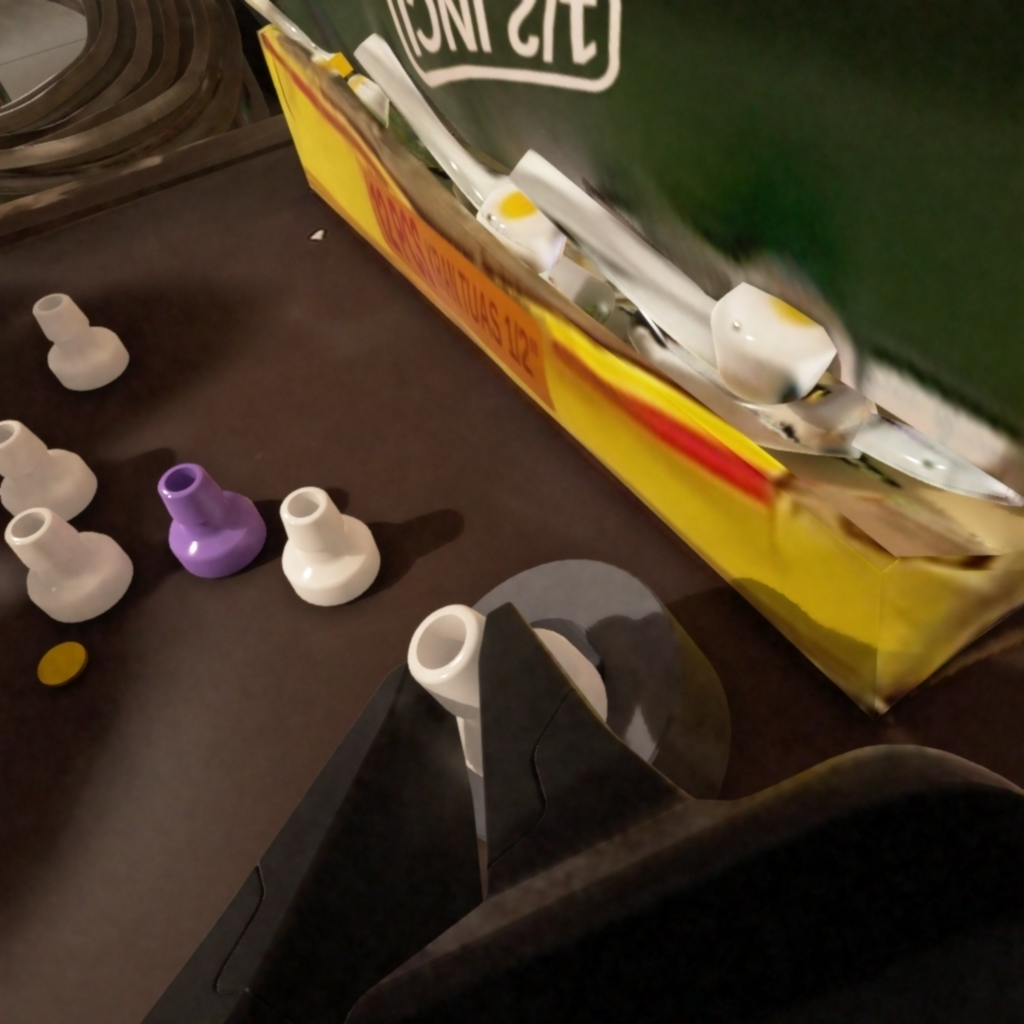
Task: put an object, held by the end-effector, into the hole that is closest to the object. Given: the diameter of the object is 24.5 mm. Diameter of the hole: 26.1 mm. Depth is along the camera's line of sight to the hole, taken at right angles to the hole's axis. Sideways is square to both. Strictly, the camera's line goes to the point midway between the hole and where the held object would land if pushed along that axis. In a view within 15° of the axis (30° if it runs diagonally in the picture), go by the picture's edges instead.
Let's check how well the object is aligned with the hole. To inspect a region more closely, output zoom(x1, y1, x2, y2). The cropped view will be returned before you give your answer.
zoom(330, 520, 700, 890)
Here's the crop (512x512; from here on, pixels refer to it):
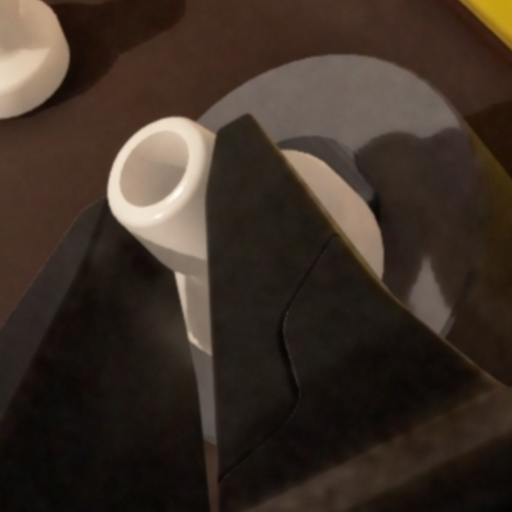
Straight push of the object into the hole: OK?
Not yet. Move the object 4 mm up in the image and 7 mm away from the camera. Then guide it straight in.
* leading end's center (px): (290, 275)
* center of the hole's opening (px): (285, 228)
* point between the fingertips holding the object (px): (188, 200)
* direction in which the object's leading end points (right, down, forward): [0.51, 0.56, 0.65]
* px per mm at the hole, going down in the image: 8.1
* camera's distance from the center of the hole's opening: 13.0 cm
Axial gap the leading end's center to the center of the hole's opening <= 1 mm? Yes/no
no
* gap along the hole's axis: 3 mm
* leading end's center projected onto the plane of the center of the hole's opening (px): (302, 284)
